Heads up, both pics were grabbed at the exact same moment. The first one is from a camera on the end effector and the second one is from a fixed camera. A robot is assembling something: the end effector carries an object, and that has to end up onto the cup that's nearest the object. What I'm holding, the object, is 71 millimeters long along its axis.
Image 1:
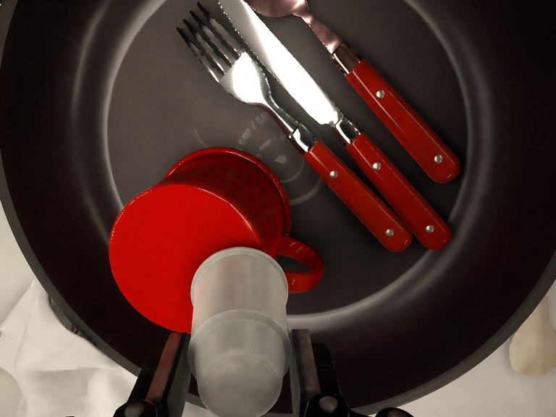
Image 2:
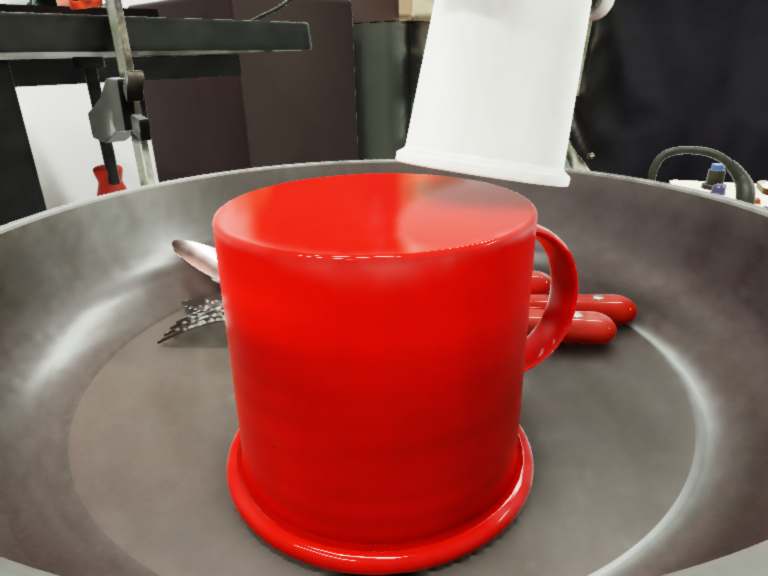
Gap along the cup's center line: 5.1 mm
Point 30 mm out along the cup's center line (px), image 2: (371, 79)
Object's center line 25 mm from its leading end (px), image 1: (240, 318)
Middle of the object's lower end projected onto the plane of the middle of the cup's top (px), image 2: (479, 191)
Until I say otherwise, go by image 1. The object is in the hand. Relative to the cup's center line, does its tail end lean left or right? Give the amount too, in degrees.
12° right
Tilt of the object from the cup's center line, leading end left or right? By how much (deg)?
12° left
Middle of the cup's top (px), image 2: (375, 203)
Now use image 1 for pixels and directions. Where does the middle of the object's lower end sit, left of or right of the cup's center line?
Right
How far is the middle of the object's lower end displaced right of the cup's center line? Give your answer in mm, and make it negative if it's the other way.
28.5
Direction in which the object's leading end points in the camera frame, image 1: [-0.08, -0.29, 0.95]
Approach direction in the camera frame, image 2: [0.02, 0.92, 0.39]
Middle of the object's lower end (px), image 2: (480, 173)
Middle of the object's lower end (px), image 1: (239, 291)
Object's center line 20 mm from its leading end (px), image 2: (494, 96)
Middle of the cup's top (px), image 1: (185, 263)
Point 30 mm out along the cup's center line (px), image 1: (162, 291)
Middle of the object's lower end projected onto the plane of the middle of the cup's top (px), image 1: (242, 286)
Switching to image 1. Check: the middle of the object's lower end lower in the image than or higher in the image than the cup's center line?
Lower
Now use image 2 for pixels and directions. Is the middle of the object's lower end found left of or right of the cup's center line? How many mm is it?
27.5 mm right
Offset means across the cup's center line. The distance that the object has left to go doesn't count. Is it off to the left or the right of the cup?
right
